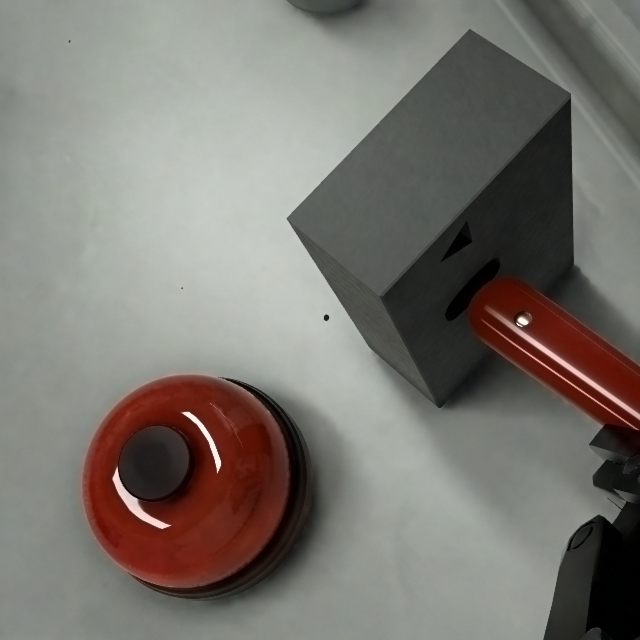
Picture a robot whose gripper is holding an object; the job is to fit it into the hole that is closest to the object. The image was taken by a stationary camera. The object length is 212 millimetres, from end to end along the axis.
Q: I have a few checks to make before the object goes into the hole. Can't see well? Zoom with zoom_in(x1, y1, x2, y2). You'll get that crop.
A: zoom_in(360, 190, 620, 450)
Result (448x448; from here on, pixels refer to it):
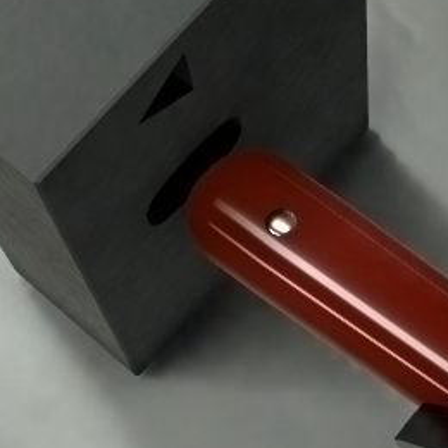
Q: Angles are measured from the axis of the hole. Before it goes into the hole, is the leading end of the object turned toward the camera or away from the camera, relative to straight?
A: away
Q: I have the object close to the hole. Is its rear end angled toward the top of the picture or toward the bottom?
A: Top
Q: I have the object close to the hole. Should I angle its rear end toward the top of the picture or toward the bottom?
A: Bottom
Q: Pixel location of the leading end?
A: (204, 179)
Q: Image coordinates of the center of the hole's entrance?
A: (194, 171)
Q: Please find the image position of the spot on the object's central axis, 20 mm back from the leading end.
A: (302, 249)
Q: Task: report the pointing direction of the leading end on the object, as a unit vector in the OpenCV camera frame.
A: [-0.63, -0.54, 0.56]
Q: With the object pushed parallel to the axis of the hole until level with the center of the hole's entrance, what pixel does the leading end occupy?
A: (195, 171)
